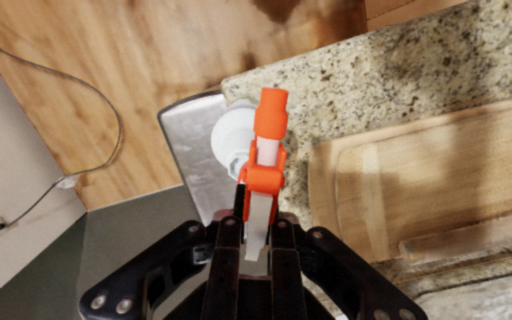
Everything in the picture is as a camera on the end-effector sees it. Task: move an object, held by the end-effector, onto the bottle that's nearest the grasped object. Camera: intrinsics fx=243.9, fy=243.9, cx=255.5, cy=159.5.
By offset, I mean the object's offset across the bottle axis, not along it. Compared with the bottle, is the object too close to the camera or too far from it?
Too close
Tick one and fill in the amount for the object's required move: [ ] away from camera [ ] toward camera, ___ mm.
Away from camera, 3 mm
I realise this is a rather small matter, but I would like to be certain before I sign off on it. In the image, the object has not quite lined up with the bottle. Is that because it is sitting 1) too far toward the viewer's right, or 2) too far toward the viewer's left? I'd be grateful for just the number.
1
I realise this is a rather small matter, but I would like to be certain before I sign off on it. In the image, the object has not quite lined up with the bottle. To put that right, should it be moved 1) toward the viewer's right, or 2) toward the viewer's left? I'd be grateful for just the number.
2
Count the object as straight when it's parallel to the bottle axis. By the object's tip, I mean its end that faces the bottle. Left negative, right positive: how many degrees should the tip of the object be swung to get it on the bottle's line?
-2°
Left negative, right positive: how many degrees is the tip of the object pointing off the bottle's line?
2°
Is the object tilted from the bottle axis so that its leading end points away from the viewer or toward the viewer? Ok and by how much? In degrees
0°
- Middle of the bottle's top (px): [241, 168]
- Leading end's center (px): [258, 175]
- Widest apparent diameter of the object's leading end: 38 px
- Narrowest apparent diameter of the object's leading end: 35 px
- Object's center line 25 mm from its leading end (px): [257, 189]
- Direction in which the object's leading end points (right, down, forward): [0.02, -0.36, 0.93]
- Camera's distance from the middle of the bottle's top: 23.1 cm
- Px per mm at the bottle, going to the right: 1.1
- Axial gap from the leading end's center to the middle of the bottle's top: 22 mm
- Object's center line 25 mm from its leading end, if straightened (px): [258, 189]
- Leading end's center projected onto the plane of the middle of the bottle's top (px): [257, 166]
